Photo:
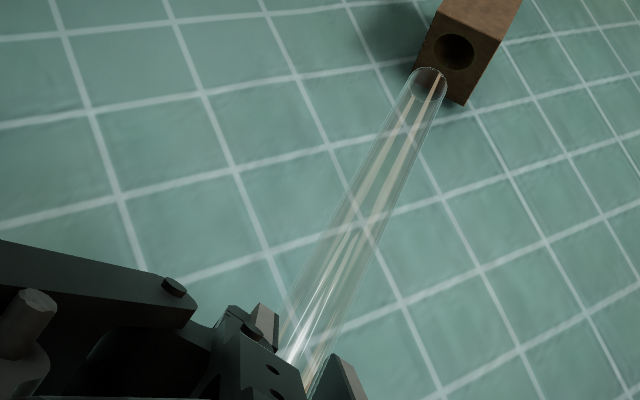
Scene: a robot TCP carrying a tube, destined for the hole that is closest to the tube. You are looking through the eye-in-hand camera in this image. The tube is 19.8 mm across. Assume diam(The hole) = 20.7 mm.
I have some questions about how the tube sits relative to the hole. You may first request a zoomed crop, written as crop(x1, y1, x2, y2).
crop(350, 10, 580, 240)
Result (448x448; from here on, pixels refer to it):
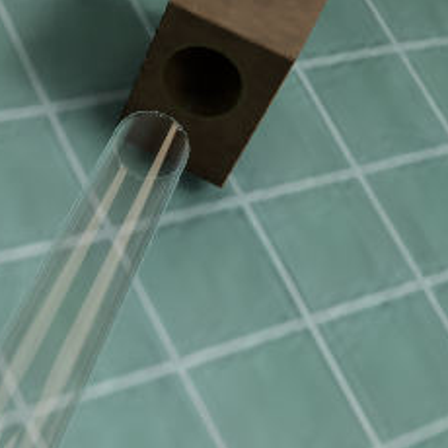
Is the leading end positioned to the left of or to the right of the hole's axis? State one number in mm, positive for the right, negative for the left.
-3.1
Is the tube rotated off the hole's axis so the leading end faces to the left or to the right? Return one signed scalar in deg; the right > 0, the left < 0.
-2
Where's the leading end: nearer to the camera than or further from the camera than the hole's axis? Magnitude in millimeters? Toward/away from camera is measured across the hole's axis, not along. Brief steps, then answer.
Leading end at (150, 146), hole at (201, 82)
Gap along the axis ≈ 14.4 mm
Pushed straight in, it lands at (170, 112)
Its miss has a component of 41.6 px further from the camera
Scale that way ≈ 3.14 px/mm
Offset = 41.6 / 3.14 = 13.2 mm
Answer: 13.2 mm further
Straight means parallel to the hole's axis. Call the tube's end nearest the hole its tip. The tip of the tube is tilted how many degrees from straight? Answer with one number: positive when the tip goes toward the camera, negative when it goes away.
-13°
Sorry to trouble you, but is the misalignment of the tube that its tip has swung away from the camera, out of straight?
Yes
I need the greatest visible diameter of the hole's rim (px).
82
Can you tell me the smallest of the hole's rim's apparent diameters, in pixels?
67
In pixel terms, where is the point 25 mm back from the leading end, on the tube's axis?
(126, 194)
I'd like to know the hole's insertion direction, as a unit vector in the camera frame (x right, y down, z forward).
[0.46, -0.72, 0.52]
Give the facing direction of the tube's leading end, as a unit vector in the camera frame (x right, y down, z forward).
[0.37, -0.61, 0.70]
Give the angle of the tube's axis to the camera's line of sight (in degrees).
30
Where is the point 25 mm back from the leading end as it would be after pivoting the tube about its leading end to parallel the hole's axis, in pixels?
(113, 208)
